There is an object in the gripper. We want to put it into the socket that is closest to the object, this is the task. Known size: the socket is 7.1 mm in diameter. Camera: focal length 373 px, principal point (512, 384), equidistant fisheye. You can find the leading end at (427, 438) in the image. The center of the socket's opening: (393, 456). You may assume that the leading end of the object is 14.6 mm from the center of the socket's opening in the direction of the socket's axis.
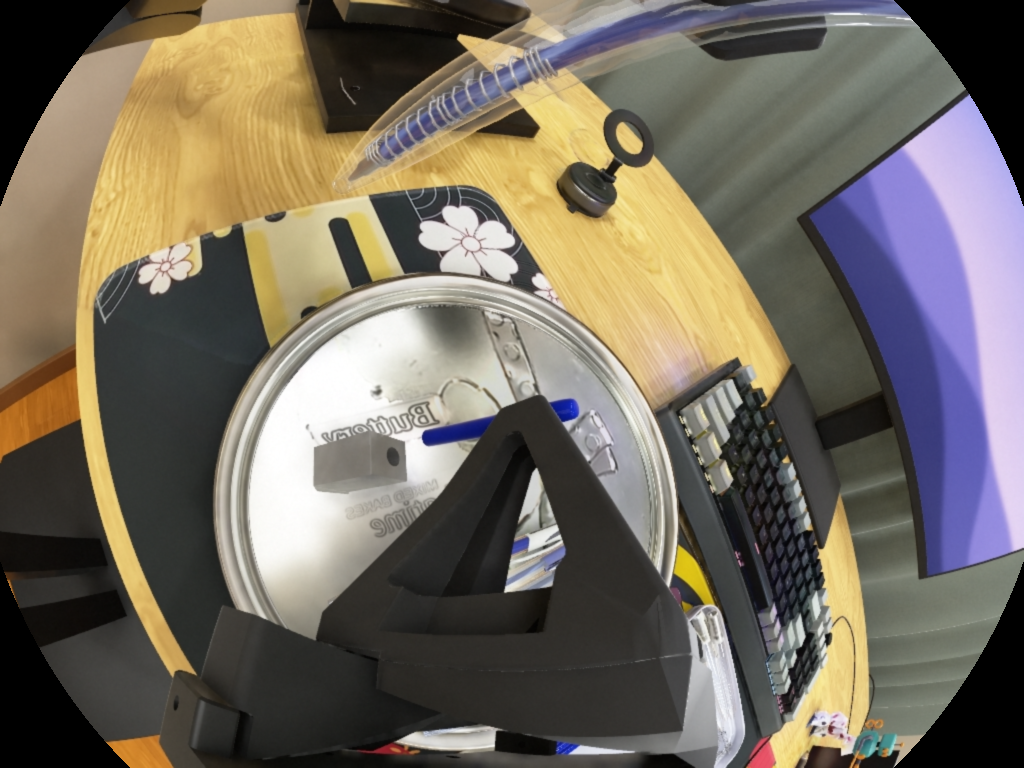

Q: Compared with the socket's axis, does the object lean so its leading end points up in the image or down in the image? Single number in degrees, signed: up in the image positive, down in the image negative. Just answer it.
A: 3

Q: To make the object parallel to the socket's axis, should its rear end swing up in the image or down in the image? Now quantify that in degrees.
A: up, 3°

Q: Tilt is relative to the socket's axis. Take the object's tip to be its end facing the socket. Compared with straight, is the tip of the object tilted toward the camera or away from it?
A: The tip is tilted 9° away from the camera.

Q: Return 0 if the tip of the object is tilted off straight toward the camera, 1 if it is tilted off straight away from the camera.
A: 1

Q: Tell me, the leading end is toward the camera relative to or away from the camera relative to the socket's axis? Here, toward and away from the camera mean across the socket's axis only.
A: away

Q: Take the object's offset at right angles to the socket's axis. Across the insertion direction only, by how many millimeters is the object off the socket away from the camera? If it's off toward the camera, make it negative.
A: +3.4 mm

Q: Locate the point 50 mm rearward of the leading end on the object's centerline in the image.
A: (557, 411)

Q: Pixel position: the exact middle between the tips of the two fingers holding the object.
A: (528, 412)

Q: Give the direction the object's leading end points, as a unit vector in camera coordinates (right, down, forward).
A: [-0.85, 0.23, 0.48]

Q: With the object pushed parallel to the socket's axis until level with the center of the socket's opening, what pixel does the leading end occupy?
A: (396, 446)

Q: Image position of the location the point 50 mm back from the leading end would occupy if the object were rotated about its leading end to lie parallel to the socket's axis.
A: (563, 400)
